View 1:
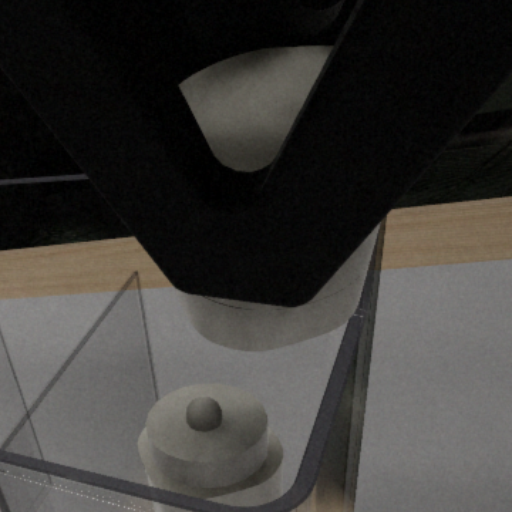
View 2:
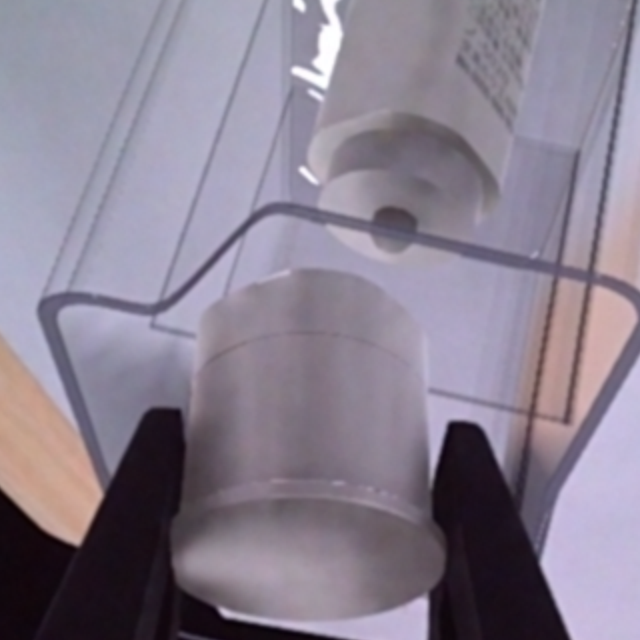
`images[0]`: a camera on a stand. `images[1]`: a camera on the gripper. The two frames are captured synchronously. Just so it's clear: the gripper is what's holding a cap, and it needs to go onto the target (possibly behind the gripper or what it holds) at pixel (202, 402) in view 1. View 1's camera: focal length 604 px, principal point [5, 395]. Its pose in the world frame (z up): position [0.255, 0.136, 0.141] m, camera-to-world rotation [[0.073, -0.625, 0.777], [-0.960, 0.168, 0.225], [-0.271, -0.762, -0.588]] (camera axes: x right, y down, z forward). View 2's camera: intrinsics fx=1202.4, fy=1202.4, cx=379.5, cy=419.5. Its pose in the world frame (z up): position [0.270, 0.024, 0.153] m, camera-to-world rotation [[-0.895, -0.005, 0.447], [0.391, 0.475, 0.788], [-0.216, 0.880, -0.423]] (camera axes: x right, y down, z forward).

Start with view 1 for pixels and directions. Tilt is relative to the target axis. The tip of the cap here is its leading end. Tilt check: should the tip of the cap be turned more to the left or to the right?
right
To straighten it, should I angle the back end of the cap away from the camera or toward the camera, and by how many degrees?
Away from the camera, 14 degrees
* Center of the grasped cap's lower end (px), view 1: [262, 285]
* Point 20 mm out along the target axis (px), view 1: [191, 295]
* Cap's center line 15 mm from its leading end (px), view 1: [271, 195]
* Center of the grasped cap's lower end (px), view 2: [312, 342]
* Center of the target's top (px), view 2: [388, 247]
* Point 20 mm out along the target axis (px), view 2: [350, 393]
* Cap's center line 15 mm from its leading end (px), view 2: [308, 463]
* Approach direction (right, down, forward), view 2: [0.22, -0.88, 0.42]
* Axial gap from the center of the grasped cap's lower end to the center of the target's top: 19 mm
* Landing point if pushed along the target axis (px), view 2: [353, 197]
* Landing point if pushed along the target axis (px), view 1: [264, 390]
